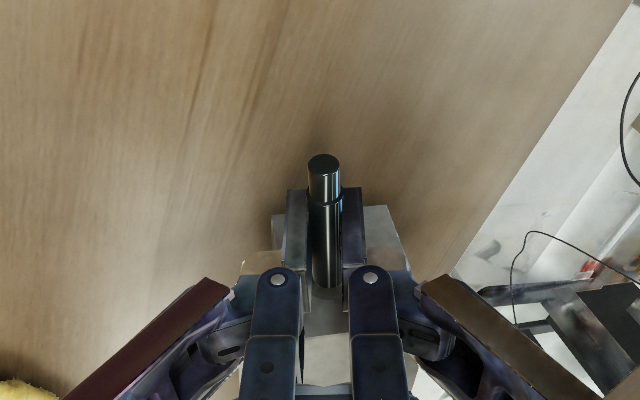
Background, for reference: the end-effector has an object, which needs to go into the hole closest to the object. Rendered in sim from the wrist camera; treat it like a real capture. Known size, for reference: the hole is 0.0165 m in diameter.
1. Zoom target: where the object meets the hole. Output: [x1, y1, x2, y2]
[240, 160, 390, 310]
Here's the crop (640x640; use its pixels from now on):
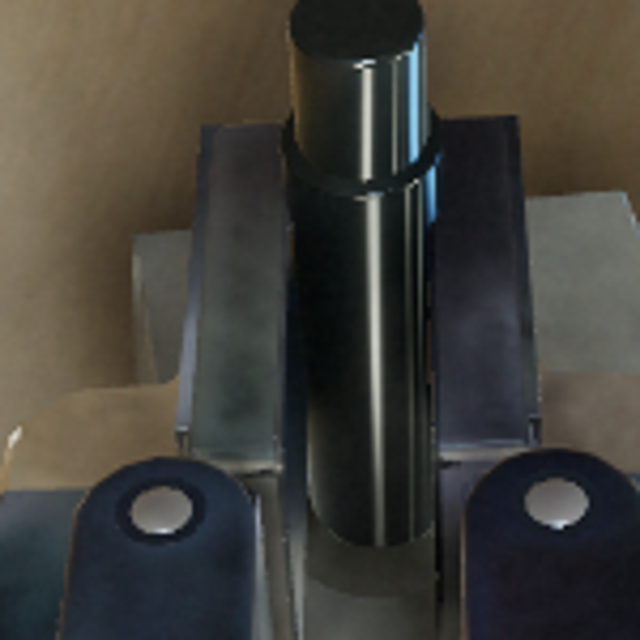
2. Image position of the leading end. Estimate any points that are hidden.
(379, 492)
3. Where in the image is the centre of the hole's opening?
(373, 521)
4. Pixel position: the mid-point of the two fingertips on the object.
(363, 217)
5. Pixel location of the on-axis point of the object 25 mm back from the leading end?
(370, 307)
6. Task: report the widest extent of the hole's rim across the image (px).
188 px
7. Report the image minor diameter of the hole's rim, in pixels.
147 px
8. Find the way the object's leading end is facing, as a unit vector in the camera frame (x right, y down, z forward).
[0.04, 0.68, 0.73]
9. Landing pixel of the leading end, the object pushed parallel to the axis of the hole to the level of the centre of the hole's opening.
(377, 517)
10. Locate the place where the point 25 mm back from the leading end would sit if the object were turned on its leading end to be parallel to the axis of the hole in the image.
(395, 289)
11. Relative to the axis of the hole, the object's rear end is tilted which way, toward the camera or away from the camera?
Toward
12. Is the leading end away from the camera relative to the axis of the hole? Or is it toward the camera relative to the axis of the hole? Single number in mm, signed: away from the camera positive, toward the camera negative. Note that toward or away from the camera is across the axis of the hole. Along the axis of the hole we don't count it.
0.5
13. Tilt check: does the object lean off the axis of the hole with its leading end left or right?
Right
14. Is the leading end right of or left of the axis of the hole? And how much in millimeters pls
Right, 0.3 mm
